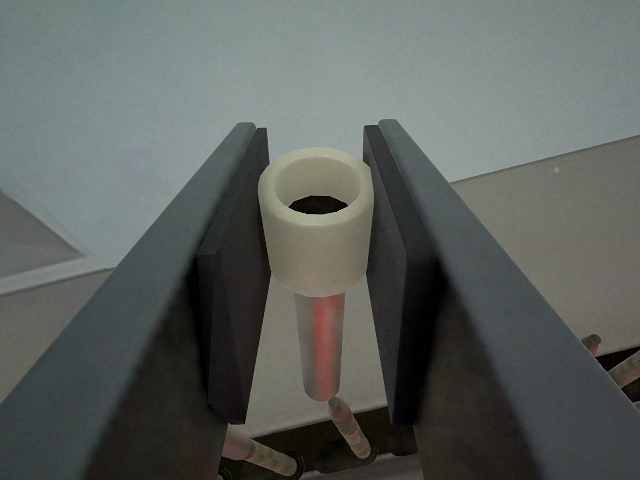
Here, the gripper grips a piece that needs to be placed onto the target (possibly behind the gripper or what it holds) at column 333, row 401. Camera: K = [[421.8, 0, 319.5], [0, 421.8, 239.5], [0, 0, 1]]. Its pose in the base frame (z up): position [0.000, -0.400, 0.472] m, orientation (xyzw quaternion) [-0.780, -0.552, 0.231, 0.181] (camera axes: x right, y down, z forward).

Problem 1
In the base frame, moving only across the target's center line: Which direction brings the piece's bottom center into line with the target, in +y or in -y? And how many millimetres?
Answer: 0.0 mm

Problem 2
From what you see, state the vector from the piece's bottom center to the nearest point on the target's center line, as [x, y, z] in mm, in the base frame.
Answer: [0.0, 0.0, 0.0]

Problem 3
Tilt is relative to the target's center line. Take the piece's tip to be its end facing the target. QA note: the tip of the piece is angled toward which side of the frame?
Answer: Left

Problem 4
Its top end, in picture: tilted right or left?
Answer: right

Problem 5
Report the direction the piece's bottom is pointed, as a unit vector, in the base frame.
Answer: [0.11, -0.19, -0.98]

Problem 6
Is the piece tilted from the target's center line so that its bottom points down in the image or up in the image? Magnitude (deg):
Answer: down, 8.9°

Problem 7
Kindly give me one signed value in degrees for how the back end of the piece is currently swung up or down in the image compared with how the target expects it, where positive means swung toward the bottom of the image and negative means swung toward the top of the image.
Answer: -8.9°

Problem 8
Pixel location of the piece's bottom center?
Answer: (321,383)

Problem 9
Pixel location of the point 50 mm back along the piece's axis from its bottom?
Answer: (319,297)

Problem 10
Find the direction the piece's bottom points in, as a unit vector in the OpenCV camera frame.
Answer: [0.01, 0.67, 0.74]

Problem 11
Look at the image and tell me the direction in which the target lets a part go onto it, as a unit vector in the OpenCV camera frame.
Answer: [0.16, 0.54, 0.83]

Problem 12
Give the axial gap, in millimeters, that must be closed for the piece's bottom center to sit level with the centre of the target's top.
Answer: Unclear when looking along the axis: about 15 to 33 mm. A side view would help.

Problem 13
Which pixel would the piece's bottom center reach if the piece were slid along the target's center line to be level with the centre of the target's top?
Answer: (333,402)
